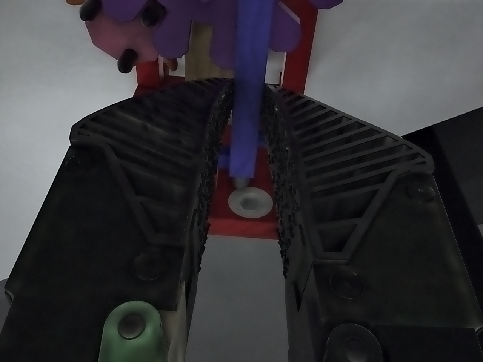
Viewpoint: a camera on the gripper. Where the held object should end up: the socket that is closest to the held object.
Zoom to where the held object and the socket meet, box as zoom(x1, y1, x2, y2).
zoom(150, 110, 270, 230)
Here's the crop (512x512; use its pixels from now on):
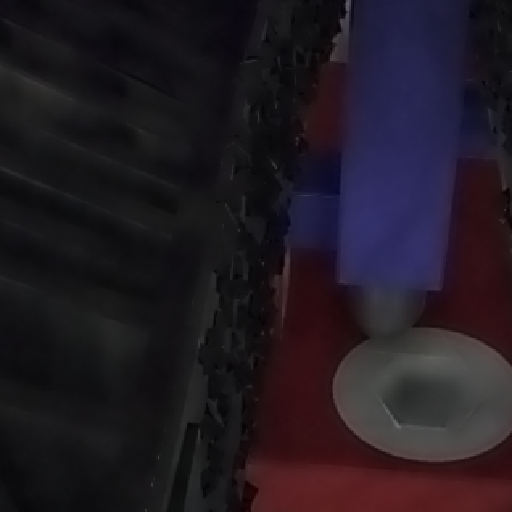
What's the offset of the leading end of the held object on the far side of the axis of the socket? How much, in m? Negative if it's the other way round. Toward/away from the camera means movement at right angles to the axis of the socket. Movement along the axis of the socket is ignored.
0.004
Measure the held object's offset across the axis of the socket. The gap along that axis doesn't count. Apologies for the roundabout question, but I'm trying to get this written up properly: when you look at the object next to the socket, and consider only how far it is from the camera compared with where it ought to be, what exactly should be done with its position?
Move it closer to the camera
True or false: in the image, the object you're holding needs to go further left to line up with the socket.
False
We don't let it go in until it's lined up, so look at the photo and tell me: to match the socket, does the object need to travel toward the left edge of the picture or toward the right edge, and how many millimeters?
Toward the right edge, 4 mm
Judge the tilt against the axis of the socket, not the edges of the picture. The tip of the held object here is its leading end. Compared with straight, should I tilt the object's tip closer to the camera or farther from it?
Closer to the camera.
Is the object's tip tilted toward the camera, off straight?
No.
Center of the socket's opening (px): [428, 394]
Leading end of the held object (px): [384, 322]
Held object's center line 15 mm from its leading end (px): [396, 185]
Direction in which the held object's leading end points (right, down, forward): [-0.06, 0.68, 0.73]
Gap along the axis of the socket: 0.003 m
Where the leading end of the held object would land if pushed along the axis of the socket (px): [381, 352]
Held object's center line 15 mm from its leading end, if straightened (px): [397, 172]
